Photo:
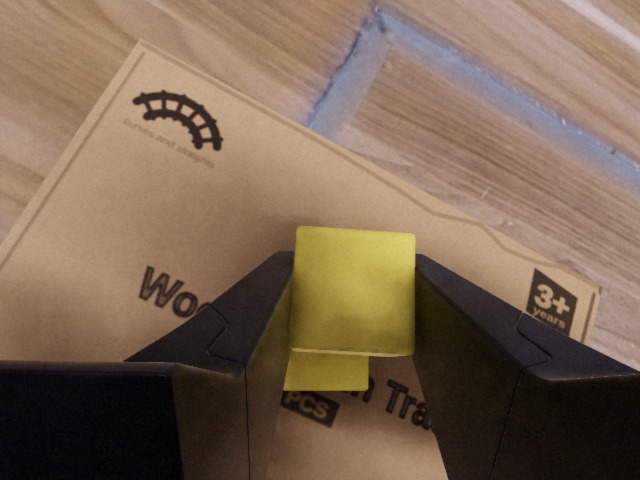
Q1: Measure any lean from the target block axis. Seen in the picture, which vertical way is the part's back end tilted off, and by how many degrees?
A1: Up, 4°

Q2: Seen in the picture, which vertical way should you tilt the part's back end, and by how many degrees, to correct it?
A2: Down, 4°

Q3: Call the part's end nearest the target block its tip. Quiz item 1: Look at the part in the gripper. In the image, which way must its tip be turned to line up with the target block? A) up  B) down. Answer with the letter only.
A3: A

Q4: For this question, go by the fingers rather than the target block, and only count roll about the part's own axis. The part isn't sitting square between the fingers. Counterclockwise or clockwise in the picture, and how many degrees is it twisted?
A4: Clockwise, 2°

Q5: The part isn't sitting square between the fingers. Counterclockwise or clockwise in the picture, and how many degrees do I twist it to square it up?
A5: Counterclockwise, 2°

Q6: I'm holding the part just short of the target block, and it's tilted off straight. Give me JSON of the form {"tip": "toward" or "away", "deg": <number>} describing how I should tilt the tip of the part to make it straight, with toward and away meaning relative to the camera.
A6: {"tip": "toward", "deg": 12}

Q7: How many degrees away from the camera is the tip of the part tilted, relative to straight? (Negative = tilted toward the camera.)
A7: 12°

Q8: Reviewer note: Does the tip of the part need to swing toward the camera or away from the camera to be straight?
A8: The tip needs to swing 12° toward the camera.

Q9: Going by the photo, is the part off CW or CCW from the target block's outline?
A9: It's off 2° CW.

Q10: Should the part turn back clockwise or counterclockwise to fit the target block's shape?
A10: counterclockwise

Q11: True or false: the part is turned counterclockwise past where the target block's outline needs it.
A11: False

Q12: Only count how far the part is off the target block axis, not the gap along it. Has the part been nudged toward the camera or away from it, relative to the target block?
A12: Away from it

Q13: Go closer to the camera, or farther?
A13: Closer.

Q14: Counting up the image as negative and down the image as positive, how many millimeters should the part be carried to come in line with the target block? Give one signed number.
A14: +10.5 mm

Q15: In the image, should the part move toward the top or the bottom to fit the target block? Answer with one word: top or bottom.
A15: bottom
